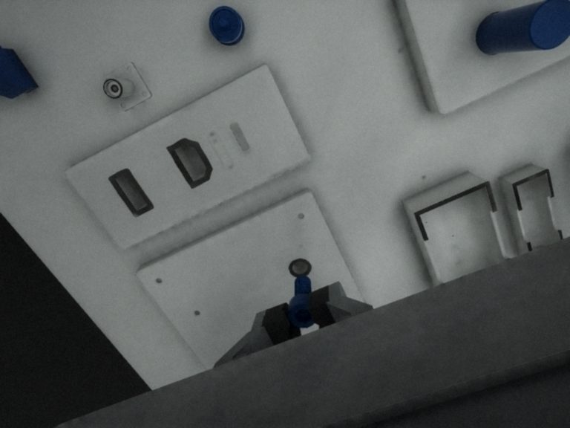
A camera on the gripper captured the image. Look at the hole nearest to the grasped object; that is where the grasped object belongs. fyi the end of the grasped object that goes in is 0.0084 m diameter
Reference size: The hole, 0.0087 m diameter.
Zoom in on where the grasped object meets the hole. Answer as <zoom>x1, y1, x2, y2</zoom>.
<zoom>250, 220, 360, 330</zoom>
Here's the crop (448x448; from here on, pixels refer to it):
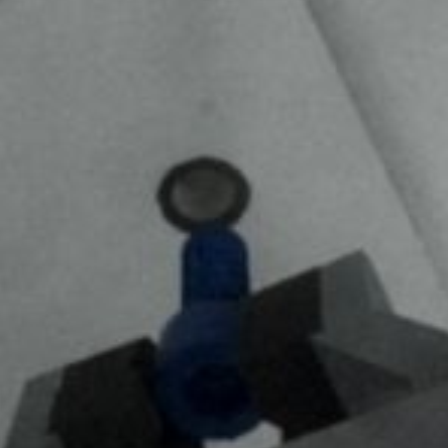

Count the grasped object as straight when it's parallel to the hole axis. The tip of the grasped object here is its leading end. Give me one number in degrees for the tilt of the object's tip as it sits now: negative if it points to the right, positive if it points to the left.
-4°

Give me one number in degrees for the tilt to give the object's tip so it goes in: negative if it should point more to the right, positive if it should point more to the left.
+4°

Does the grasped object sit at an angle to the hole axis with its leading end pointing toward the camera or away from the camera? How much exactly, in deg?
away, 2°

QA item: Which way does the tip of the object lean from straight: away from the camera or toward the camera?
The tip leans 2° away from the camera.

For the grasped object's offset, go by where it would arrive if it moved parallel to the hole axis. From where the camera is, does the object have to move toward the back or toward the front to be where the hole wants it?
back

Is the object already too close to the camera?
Yes

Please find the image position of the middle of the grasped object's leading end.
(214, 253)

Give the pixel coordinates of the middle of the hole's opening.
(203, 196)

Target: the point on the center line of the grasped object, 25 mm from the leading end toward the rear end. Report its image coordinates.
(214, 372)

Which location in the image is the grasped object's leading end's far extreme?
(218, 282)

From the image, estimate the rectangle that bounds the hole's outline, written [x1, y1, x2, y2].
[172, 169, 234, 224]

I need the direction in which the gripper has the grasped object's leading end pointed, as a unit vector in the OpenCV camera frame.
[0.05, -0.34, 0.94]

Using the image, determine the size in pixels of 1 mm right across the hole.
7.1

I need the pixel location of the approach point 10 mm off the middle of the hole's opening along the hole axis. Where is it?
(208, 235)

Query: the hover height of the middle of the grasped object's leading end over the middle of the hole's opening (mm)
22 mm

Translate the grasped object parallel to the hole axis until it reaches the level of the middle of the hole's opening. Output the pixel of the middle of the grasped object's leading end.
(204, 166)
